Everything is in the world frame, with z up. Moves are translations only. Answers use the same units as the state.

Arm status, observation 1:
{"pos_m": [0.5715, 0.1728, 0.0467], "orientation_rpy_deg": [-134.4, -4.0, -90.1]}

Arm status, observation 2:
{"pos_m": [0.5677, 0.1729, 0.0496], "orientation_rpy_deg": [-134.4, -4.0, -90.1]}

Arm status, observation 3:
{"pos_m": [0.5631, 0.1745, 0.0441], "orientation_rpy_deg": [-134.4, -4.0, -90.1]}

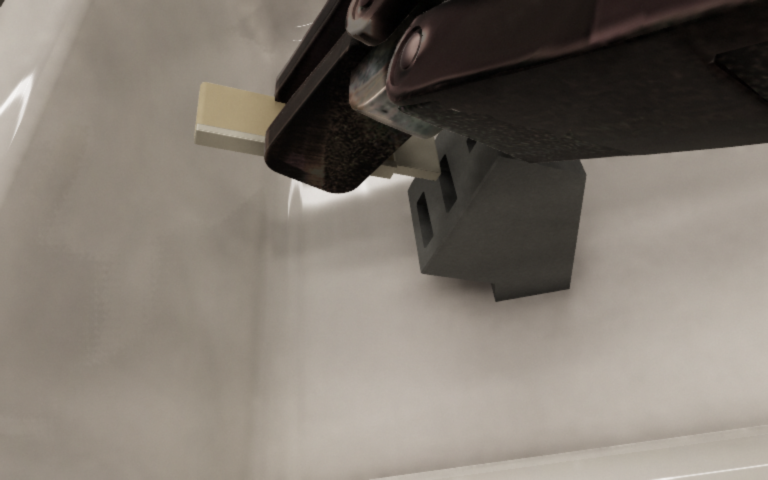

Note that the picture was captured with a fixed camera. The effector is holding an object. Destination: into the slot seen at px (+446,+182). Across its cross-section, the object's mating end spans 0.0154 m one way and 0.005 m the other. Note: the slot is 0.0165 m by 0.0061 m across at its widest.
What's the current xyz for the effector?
[0.5631, 0.1745, 0.0441]
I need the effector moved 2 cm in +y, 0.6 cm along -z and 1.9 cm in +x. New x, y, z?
[0.5821, 0.1945, 0.0381]
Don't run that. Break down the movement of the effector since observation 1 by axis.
[-0.0084, 0.0017, -0.0026]
